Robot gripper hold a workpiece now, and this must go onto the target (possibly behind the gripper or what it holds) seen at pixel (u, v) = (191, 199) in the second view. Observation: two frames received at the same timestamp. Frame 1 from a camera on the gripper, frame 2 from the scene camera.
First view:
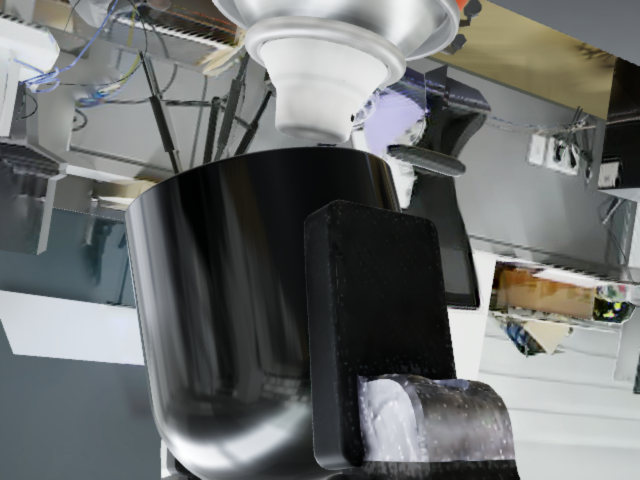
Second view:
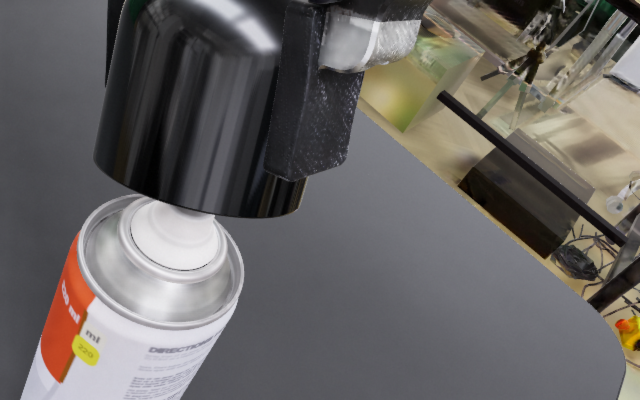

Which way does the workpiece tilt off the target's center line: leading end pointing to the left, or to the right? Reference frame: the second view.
right
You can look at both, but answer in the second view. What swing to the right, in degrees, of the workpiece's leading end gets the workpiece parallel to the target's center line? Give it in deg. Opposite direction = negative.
-11
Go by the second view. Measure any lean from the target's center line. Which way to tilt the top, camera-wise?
Toward the camera.
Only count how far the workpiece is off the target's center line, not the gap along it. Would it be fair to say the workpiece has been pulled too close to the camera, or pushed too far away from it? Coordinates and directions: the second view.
pulled
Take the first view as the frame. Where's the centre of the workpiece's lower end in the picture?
[261, 203]
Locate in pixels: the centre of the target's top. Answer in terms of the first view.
[311, 135]
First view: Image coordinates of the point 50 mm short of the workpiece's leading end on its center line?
[312, 464]
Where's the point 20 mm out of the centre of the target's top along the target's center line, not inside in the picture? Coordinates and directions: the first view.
[294, 234]
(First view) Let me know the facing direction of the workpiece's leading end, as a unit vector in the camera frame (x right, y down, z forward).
[-0.21, -0.95, 0.24]
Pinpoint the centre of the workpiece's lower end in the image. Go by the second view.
[200, 176]
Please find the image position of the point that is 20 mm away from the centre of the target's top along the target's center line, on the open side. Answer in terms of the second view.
[216, 147]
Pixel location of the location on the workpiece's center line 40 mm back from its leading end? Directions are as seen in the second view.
[239, 19]
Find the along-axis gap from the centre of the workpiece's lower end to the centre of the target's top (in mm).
15.1 mm
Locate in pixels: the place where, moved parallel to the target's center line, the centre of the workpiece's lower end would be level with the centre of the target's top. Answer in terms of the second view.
[182, 215]
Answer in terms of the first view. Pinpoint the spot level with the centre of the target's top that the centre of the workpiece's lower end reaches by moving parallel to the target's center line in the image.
[274, 129]
